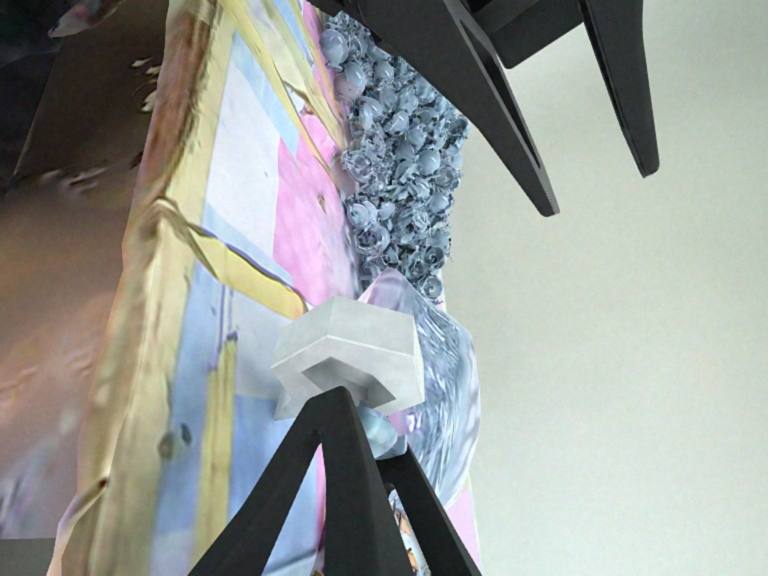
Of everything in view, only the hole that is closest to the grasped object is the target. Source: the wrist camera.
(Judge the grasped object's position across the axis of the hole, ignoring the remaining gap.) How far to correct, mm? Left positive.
5.2 mm
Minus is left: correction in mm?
-5.2 mm
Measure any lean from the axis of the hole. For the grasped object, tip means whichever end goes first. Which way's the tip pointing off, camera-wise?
Away from the camera.
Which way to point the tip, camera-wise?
Toward the camera.
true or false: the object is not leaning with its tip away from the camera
false
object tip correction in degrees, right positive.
-2
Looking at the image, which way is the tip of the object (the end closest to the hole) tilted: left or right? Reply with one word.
right
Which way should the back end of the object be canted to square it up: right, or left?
It should be canted right.
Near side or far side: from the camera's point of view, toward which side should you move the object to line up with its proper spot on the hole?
Far side
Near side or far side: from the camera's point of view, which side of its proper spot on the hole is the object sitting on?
Near side
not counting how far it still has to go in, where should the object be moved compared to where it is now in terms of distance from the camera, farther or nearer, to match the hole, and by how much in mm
farther, 2.4 mm
